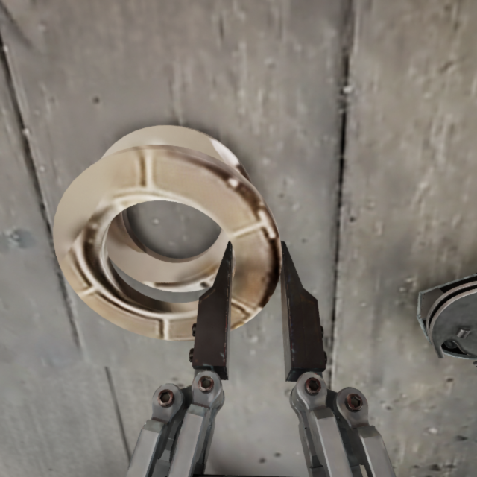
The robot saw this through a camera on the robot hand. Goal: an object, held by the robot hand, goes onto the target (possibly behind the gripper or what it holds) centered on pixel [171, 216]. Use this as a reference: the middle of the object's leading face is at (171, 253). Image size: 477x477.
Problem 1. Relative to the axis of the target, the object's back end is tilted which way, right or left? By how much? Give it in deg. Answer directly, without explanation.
right, 3°
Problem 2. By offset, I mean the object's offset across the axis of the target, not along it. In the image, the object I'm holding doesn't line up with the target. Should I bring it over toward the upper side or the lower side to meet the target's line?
upper
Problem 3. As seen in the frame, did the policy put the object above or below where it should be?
Below
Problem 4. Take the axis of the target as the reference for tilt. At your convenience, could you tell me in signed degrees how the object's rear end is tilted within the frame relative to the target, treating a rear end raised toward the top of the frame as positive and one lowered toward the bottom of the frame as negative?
-11°
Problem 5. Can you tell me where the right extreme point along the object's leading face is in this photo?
(280, 254)
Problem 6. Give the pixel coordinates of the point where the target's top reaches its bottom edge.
(177, 292)
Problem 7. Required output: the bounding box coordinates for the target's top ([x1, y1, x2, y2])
[88, 125, 257, 291]
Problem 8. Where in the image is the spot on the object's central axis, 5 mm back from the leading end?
(169, 259)
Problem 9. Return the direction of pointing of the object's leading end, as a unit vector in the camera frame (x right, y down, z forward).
[0.03, -0.51, 0.86]
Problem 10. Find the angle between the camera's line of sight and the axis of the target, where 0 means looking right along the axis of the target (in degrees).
23°
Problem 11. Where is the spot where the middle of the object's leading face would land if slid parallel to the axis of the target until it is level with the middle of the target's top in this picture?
(192, 225)
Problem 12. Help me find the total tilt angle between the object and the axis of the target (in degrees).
11°
